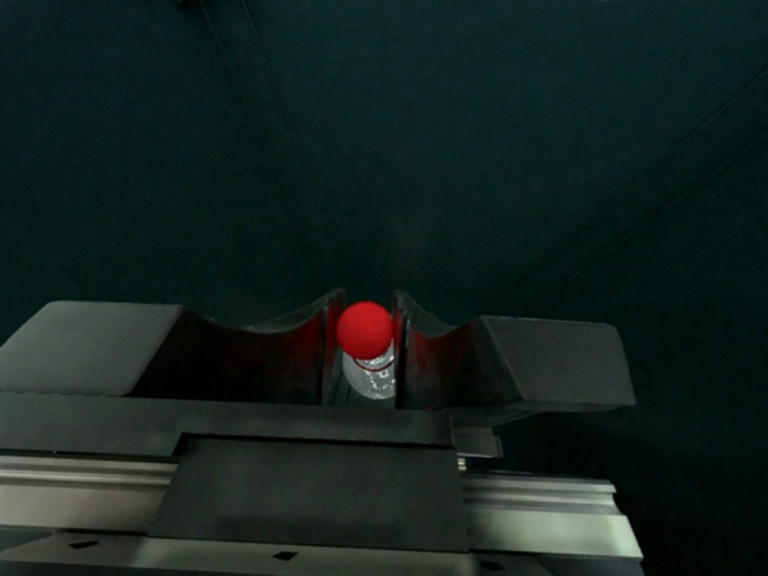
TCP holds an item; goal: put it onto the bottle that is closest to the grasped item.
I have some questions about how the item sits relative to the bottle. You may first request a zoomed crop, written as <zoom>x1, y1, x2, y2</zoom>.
<zoom>320, 290, 420, 390</zoom>
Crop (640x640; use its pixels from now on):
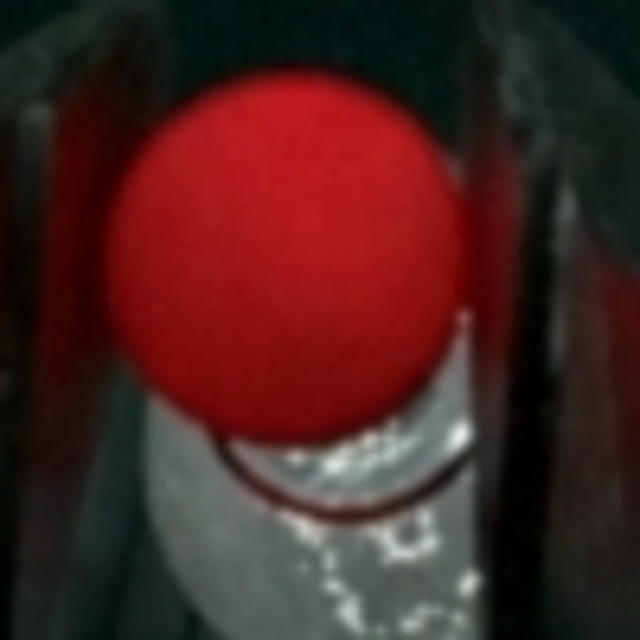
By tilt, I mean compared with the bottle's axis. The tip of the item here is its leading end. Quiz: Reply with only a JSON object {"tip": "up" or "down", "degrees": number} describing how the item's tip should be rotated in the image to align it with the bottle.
{"tip": "down", "degrees": 7}
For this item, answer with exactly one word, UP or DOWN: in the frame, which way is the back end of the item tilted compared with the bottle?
DOWN
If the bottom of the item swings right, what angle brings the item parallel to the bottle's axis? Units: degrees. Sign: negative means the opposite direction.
1
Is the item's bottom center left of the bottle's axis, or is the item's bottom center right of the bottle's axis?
left
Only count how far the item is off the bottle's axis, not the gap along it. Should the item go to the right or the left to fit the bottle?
It should go to the right.
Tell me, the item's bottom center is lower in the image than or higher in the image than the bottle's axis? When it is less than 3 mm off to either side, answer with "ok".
higher
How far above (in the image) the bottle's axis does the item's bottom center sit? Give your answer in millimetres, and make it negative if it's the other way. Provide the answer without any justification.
4.9
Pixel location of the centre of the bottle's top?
[338, 332]
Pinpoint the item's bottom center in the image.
[299, 272]
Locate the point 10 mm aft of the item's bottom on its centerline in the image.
[289, 257]
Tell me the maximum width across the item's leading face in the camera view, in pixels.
351 px
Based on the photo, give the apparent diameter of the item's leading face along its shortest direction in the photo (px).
339 px
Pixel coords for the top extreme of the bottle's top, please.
[341, 202]
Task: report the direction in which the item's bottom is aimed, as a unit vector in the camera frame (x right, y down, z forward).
[0.01, 0.31, 0.95]
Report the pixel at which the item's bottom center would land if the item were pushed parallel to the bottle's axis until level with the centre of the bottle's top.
[302, 280]
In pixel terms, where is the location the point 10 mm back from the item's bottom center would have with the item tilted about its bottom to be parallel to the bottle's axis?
[289, 243]
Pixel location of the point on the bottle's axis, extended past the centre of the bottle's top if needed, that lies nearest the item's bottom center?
[336, 325]
